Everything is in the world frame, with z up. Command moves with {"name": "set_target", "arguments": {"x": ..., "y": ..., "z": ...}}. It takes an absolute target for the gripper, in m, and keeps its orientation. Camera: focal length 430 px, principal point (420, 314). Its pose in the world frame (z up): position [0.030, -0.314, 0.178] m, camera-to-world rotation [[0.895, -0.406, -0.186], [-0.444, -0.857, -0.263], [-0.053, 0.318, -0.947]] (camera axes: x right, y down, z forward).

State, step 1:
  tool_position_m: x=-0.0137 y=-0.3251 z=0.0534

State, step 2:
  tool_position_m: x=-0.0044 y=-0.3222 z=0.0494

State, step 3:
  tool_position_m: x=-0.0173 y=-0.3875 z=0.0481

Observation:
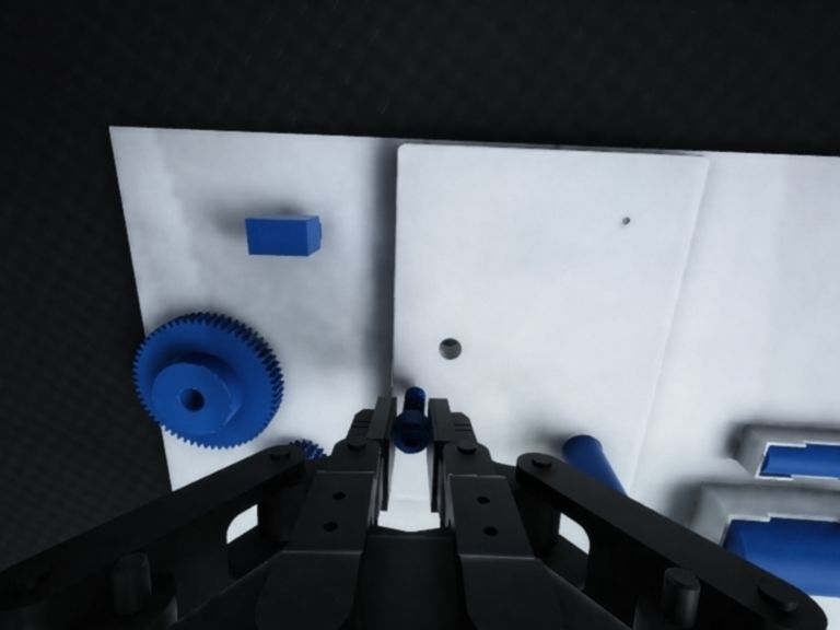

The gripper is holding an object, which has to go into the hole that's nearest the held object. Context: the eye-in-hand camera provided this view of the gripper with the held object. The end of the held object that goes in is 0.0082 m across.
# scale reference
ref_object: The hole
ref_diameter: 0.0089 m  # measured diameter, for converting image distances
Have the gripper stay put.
{"name": "set_target", "arguments": {"x": -0.0173, "y": -0.3875, "z": 0.0481}}
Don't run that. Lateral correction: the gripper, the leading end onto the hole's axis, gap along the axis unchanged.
{"name": "set_target", "arguments": {"x": 0.0028, "y": -0.3774, "z": 0.0481}}
